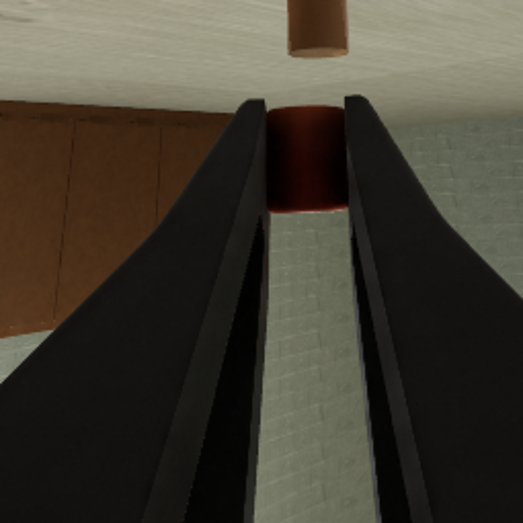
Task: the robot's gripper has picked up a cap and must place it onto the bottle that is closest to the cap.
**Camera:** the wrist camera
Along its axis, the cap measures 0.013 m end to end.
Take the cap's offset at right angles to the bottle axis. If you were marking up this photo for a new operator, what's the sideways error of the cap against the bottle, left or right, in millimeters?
Left, 2.2 mm
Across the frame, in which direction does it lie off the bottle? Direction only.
left
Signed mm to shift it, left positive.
-2.2 mm
